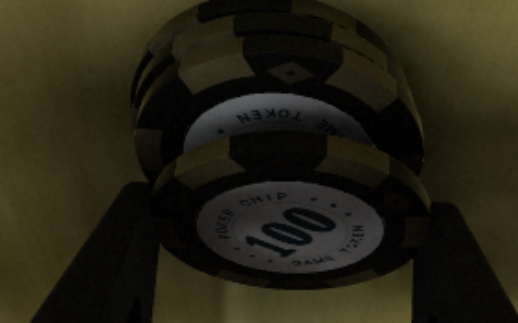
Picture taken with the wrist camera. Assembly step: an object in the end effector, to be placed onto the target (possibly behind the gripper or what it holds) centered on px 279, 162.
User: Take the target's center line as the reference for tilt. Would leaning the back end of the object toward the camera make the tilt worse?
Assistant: No

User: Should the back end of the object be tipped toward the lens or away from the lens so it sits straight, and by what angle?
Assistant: Toward the lens, 5°

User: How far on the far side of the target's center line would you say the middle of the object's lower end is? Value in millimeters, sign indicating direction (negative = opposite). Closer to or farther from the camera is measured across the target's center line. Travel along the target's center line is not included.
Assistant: 7.9

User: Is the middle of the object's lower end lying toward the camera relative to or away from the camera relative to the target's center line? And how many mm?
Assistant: 7.9 mm away

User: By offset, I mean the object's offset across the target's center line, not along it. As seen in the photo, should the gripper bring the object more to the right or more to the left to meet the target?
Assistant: It should bring it more to the left.

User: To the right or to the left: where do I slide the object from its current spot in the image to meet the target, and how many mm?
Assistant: To the left, 2.1 mm
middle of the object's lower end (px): [290, 213]
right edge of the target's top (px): [423, 172]
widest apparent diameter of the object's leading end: 278 px
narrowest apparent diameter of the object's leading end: 142 px
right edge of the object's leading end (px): [426, 220]
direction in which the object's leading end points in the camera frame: [0.02, -0.84, 0.54]
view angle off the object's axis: 59 deg
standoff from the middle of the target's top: 2.9 mm
